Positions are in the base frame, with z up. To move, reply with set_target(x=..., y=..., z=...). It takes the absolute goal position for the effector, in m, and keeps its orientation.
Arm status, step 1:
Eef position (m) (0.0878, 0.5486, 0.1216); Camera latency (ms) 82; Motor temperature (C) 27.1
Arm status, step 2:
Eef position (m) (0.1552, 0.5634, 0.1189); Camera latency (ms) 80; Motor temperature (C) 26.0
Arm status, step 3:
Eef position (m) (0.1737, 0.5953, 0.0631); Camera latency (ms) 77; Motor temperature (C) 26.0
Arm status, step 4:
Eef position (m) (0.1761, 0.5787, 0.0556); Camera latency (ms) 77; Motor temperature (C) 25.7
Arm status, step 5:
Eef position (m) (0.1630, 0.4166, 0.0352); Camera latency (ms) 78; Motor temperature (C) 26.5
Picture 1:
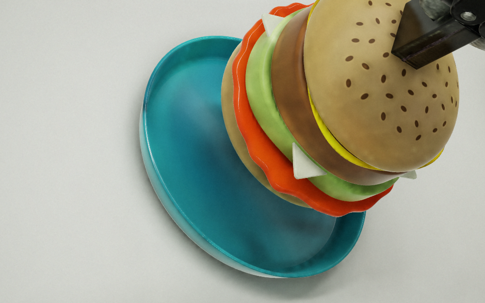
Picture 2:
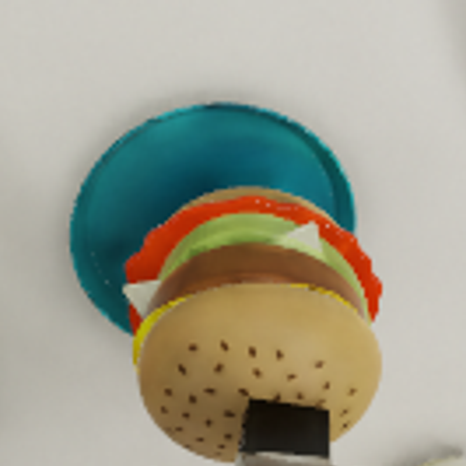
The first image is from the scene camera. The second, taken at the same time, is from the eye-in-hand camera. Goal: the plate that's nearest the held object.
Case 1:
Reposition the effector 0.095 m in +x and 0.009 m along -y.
set_target(x=0.2580, y=0.4076, z=0.0352)
